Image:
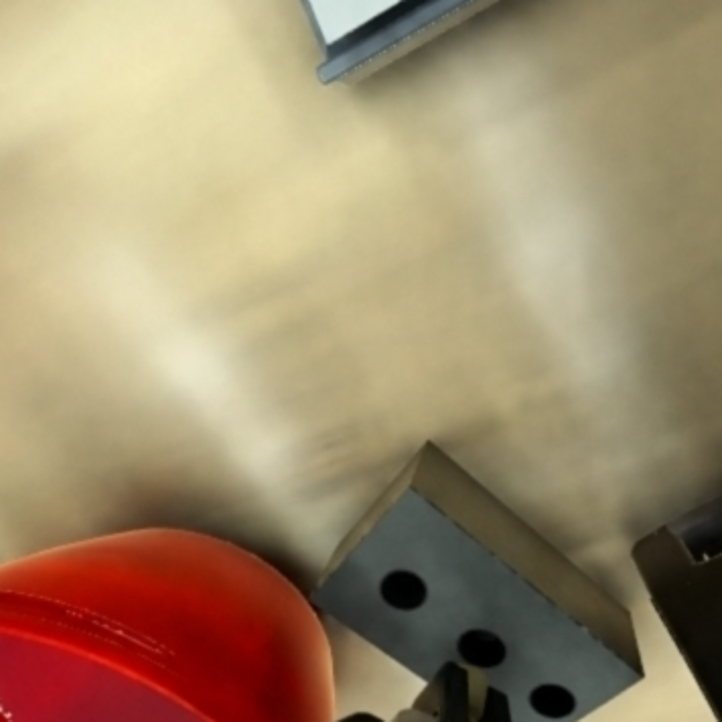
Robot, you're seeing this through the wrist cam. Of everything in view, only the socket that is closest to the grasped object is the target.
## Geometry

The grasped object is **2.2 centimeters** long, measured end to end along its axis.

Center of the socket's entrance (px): [481, 649]
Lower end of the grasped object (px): [468, 677]
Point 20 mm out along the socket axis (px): [476, 694]
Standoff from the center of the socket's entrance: 6 mm
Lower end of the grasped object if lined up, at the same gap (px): [480, 662]
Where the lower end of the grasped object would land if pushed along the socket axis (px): [469, 663]

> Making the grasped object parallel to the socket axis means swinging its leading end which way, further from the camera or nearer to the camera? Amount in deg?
Further, 8 deg

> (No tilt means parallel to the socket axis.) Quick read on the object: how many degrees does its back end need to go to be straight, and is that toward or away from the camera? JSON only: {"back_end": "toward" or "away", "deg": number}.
{"back_end": "toward", "deg": 8}

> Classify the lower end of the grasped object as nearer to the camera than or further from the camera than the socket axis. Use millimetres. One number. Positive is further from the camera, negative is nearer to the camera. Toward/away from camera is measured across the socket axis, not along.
6

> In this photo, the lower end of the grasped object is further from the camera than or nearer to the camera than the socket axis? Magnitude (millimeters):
Further, 6 mm

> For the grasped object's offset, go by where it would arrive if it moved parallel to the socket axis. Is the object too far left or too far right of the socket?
left

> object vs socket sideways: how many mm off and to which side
3 mm, left
